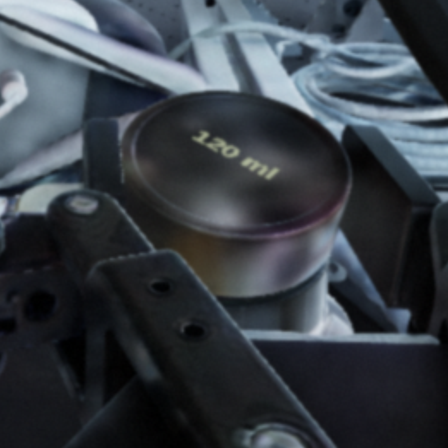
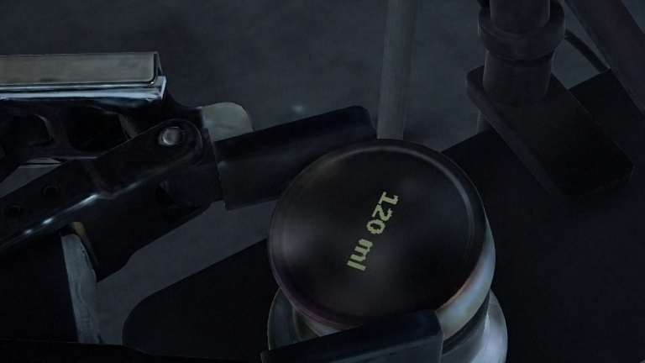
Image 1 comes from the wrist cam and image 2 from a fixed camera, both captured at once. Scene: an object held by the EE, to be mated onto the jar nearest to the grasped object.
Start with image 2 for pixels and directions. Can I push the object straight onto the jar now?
Not yet. Tilt the object's tail end 13° right and 11° farther from the camera, pivoting on its lower end. Move the object 0.7 mm right. Then guide it straight on.
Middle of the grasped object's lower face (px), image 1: x=223, y=212
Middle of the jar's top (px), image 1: x=222, y=246
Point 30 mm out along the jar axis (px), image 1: x=221, y=121
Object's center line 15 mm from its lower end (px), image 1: x=233, y=159
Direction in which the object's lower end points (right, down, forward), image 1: [-0.03, 0.81, 0.58]
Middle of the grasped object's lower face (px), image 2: x=388, y=260
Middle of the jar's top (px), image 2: x=390, y=280
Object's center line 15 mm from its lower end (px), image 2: x=374, y=233
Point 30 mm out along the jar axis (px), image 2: x=395, y=204
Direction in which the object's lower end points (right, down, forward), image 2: [0.25, 0.46, 0.85]
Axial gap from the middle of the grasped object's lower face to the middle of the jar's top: 8.8 mm
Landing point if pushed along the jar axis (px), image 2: x=387, y=282
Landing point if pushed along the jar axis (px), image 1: x=224, y=248
